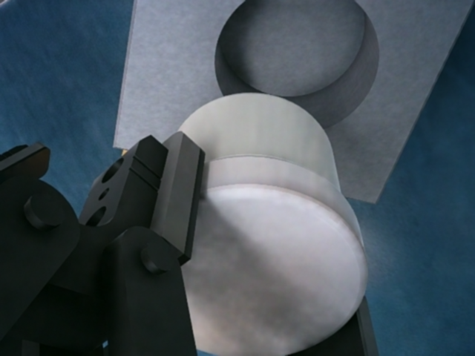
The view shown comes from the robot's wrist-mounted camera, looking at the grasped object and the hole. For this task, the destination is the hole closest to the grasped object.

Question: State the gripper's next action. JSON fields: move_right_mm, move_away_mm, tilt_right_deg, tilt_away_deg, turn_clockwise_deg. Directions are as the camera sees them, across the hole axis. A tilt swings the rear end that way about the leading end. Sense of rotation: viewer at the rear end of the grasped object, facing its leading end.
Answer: {"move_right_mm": 15.8, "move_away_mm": -14.7, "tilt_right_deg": 0, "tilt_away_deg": 0, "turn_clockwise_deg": 0}
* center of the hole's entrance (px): [296, 64]
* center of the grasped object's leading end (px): [250, 162]
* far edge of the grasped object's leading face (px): [256, 224]
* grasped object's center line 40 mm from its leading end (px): [249, 256]
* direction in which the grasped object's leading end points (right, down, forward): [0.03, -0.57, 0.82]
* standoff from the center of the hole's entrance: 34.0 mm
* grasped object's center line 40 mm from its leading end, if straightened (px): [250, 256]
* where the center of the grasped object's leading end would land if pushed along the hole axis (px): [251, 108]
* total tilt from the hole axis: 0.3°
